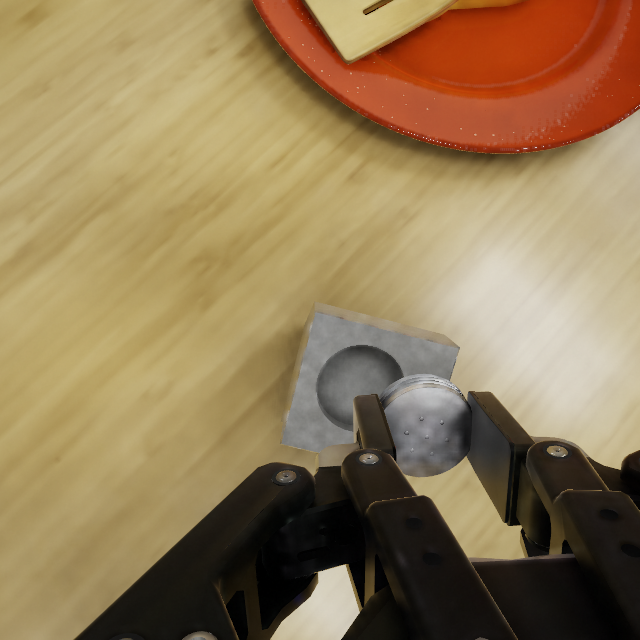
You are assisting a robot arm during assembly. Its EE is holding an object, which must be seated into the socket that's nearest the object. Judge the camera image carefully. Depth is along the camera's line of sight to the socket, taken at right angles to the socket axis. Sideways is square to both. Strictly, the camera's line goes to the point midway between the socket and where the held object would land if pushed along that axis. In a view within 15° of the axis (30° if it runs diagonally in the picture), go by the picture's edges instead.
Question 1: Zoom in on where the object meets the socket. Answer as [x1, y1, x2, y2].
[280, 230, 610, 560]
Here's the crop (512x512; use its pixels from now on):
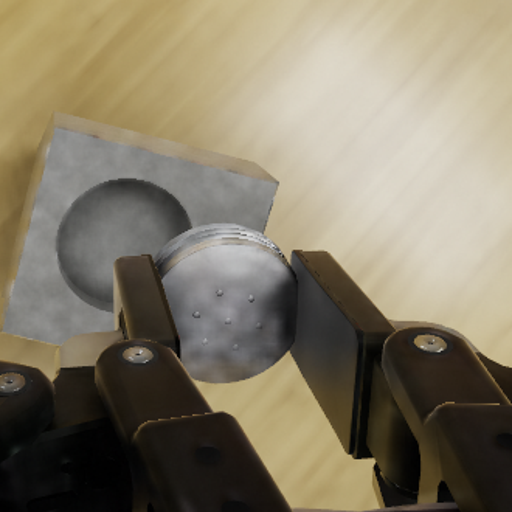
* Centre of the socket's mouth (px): (125, 247)
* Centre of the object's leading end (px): (216, 294)
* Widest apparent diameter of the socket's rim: 140 px
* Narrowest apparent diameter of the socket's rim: 134 px
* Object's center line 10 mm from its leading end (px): (227, 319)
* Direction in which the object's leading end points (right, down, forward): [-0.03, -0.30, 0.95]
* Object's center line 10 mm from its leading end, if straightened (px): (227, 312)
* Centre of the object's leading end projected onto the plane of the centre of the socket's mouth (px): (191, 248)

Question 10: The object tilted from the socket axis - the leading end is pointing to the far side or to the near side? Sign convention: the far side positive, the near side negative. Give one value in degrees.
-8

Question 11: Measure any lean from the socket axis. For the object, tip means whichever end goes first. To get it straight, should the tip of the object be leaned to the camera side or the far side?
Lean it 8° to the far side.

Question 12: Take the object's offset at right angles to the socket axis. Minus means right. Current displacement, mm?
-14.2 mm

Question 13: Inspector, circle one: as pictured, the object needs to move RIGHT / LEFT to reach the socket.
Left

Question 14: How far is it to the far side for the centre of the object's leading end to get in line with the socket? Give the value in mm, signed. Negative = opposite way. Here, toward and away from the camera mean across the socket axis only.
-6.4

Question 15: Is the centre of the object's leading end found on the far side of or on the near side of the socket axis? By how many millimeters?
6.4 mm to the far side
